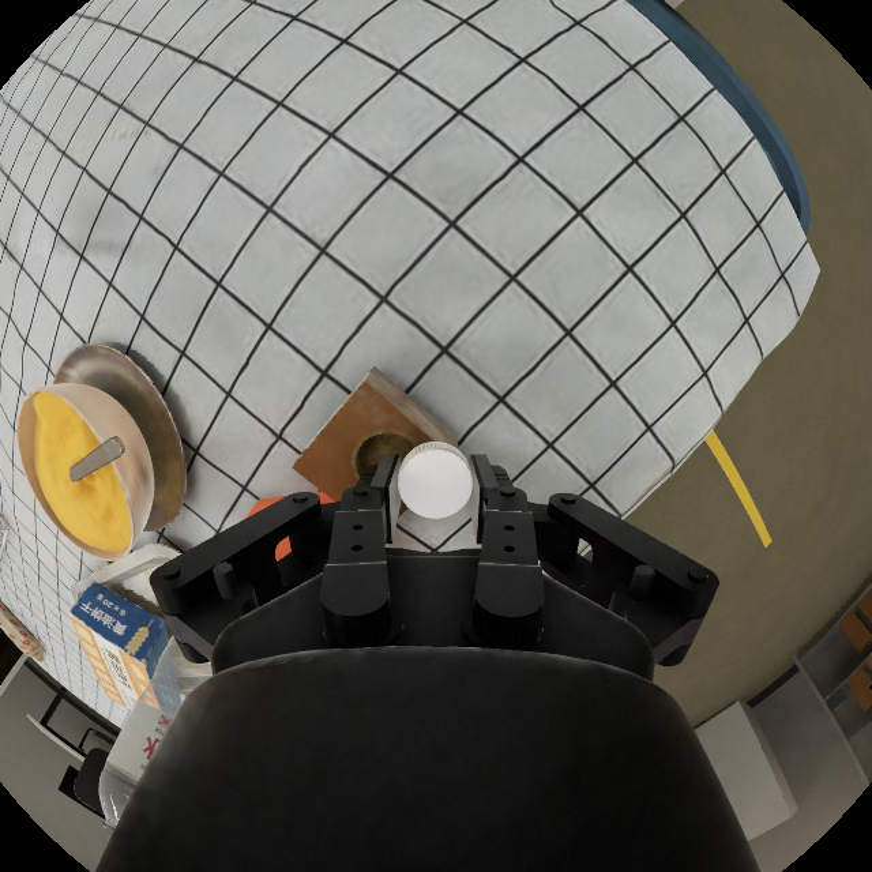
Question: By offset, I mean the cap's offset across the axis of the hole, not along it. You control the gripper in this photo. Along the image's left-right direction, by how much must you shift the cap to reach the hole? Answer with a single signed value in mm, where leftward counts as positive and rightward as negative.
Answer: +20.5 mm
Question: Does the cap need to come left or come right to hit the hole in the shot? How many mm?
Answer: Left, 20.5 mm
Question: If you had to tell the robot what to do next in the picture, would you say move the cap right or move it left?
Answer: I'd say move it left.
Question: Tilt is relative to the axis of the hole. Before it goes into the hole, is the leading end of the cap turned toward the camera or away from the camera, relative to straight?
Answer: away
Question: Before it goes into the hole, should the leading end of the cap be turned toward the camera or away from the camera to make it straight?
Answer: toward
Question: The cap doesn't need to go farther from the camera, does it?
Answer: Yes, it does.
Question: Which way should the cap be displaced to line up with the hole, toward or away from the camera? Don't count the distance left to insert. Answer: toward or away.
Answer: away
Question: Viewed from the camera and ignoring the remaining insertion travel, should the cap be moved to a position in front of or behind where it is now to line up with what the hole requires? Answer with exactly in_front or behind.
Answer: behind
